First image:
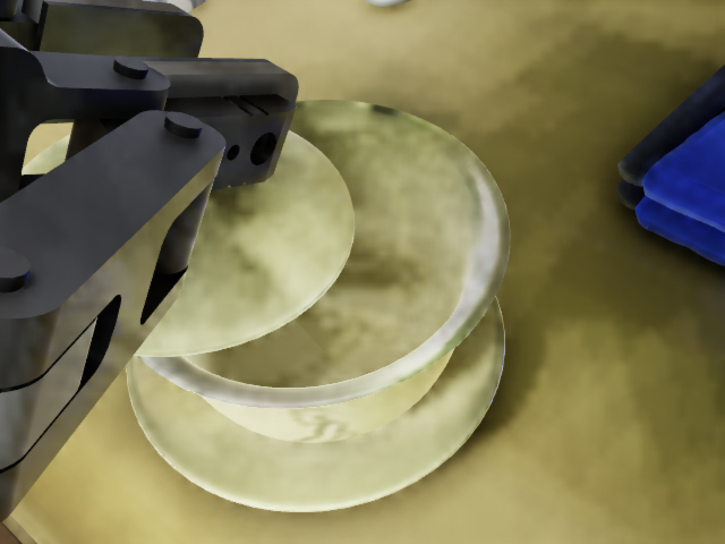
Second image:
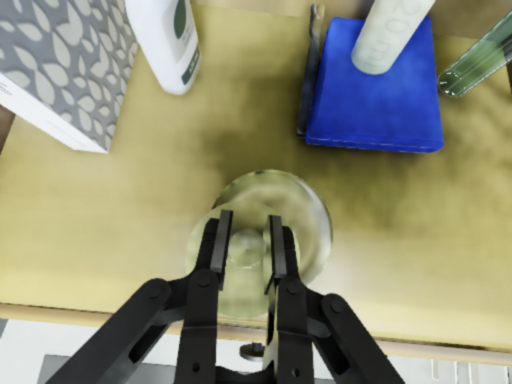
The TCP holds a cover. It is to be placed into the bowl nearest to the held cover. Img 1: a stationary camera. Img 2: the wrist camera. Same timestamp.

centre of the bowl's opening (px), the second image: (269, 229)

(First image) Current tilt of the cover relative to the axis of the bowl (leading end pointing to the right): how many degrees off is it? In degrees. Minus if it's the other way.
-7.9

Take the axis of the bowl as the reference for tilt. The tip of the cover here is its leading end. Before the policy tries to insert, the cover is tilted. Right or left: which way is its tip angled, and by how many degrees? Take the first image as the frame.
Left, 7.9 degrees
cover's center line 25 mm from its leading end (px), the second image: (246, 248)
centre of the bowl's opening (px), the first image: (300, 230)
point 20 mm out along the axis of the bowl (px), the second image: (272, 226)
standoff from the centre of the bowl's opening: 9 mm
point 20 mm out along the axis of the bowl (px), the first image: (289, 163)
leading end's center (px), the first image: (178, 218)

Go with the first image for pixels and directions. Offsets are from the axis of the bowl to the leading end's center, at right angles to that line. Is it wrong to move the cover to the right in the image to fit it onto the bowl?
No
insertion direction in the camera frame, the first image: [0.06, 0.64, 0.77]

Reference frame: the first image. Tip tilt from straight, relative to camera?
2.0° toward the camera.

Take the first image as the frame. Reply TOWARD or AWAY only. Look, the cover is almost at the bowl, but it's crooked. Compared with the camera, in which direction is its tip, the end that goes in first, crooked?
TOWARD
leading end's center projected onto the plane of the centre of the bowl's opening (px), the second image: (244, 254)
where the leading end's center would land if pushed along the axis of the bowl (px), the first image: (187, 247)
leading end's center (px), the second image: (244, 254)
